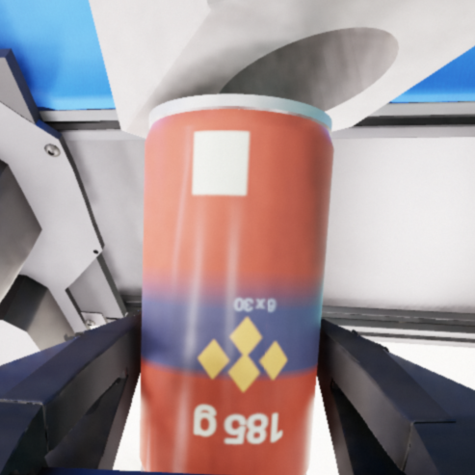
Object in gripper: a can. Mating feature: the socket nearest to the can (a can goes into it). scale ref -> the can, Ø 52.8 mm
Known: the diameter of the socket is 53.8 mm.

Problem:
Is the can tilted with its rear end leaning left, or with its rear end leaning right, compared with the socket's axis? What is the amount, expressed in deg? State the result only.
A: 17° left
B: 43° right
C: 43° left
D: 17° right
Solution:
A
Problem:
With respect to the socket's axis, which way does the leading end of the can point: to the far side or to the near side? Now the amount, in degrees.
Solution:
Near side, 4°
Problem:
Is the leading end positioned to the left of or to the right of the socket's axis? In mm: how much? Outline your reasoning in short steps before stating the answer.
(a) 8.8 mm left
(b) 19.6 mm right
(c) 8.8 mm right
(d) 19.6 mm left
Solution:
Leading end at (240, 123), socket at (303, 86)
Gap along the axis ≈ 8.1 mm
Pushed straight in, it lands at (233, 94)
Its miss has a component of 70.4 px left
Scale that way ≈ 3.59 px/mm
Offset = 70.4 / 3.59 = 19.6 mm
=> d
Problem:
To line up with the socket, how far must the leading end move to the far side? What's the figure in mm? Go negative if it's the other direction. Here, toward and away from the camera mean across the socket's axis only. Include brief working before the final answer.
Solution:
Leading end at (240, 123), socket at (303, 86)
Gap along the axis ≈ 8.1 mm
Pushed straight in, it lands at (233, 94)
Its miss has a component of 14.5 px to the near side
Scale that way ≈ 1.47 px/mm
Offset = 14.5 / 1.47 = 9.9 mm
=> 9.9
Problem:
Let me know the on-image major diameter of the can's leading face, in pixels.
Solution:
182 px
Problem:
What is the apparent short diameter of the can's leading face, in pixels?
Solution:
50 px
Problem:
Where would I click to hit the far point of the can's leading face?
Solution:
(252, 144)
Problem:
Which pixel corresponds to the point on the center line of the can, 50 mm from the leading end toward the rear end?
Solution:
(231, 301)
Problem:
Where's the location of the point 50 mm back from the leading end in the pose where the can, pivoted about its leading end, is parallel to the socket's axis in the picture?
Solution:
(281, 296)
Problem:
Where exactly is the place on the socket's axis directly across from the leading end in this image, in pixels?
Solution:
(309, 113)
